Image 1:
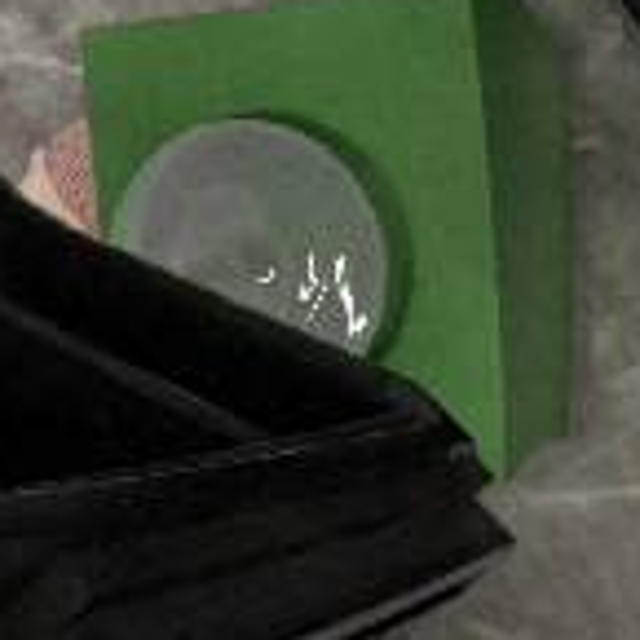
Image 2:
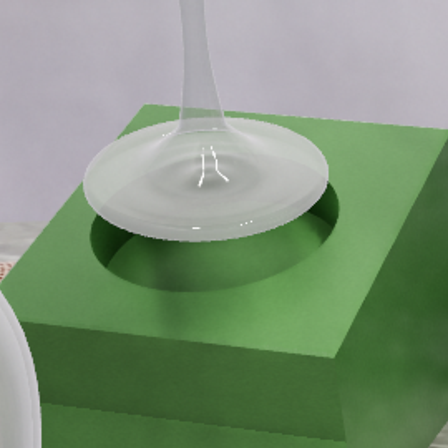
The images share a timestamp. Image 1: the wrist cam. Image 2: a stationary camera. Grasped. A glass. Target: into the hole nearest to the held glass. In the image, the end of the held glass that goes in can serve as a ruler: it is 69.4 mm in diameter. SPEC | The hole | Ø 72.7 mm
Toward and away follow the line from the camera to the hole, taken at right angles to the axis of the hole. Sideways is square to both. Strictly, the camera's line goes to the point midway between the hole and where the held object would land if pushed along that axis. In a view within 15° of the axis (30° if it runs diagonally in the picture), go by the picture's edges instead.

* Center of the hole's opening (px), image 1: (269, 260)
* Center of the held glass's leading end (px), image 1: (245, 269)
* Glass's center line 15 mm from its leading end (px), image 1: (215, 277)
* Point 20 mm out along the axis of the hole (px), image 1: (229, 278)
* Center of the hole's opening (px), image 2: (215, 218)
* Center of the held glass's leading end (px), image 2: (207, 183)
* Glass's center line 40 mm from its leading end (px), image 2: (196, 54)
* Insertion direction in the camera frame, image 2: [0.05, 0.77, 0.64]
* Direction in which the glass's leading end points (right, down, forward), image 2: [-0.02, 0.81, 0.58]
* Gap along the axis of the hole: 12 mm
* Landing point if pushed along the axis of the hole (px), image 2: (214, 217)
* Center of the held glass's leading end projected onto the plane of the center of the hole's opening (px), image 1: (268, 259)
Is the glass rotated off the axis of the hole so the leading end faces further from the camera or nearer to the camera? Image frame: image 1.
Further
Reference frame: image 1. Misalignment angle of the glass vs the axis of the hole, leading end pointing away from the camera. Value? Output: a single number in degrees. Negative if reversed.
+4.7
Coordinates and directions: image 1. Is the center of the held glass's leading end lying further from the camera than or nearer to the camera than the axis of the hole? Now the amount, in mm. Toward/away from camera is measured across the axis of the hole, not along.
0 mm
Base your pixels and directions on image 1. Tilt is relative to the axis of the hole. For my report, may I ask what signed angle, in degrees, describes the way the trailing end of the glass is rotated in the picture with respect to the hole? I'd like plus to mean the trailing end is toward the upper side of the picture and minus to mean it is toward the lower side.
+3.6°
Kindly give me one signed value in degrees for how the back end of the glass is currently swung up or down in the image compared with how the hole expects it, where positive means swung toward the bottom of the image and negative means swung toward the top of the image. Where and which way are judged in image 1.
-3.6°
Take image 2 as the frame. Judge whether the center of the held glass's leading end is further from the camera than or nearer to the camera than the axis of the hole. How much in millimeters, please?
Further, 1 mm
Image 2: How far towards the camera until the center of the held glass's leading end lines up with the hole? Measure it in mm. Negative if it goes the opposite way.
+1
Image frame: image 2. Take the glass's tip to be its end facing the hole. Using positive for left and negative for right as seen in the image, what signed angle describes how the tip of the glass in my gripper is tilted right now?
5.0°
